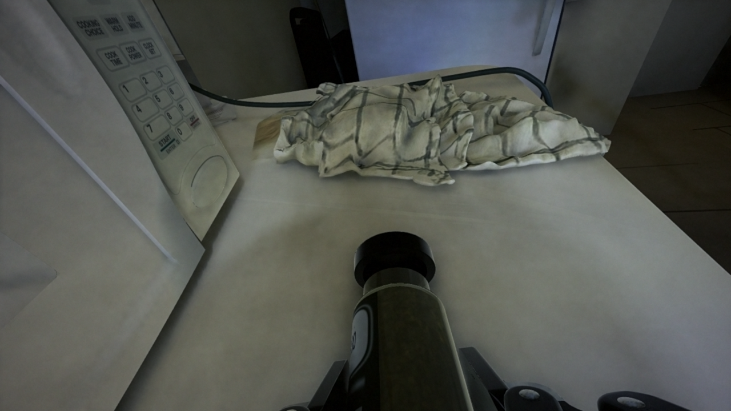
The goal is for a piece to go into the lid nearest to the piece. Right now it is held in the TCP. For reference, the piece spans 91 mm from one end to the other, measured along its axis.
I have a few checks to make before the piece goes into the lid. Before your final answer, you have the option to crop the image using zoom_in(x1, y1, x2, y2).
zoom_in(270, 131, 550, 411)
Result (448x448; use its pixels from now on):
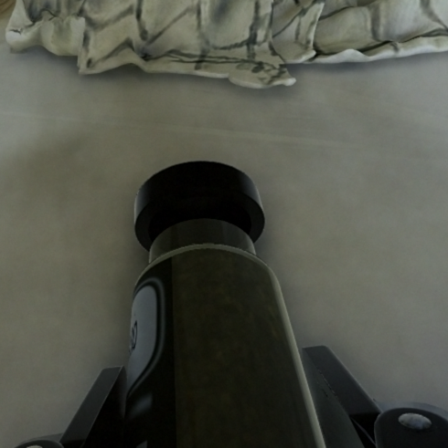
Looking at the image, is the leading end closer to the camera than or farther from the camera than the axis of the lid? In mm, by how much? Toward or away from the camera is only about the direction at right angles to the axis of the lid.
Farther, 3.1 mm
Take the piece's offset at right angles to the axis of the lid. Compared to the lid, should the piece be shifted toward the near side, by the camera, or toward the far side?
Toward the near side, 3.1 mm.
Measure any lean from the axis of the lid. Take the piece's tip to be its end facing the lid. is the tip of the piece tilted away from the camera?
yes
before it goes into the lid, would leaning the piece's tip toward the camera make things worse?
no
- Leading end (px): (201, 256)
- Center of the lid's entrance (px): (199, 229)
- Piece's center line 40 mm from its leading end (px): (215, 385)
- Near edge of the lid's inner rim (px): (195, 196)
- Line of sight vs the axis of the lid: 55°
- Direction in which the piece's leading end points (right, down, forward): [0.02, -0.52, 0.85]
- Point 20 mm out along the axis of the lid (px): (206, 285)
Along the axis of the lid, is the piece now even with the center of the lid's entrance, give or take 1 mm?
No
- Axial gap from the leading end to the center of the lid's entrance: 8.3 mm
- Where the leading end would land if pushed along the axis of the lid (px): (199, 234)
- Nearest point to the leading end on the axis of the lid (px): (202, 251)
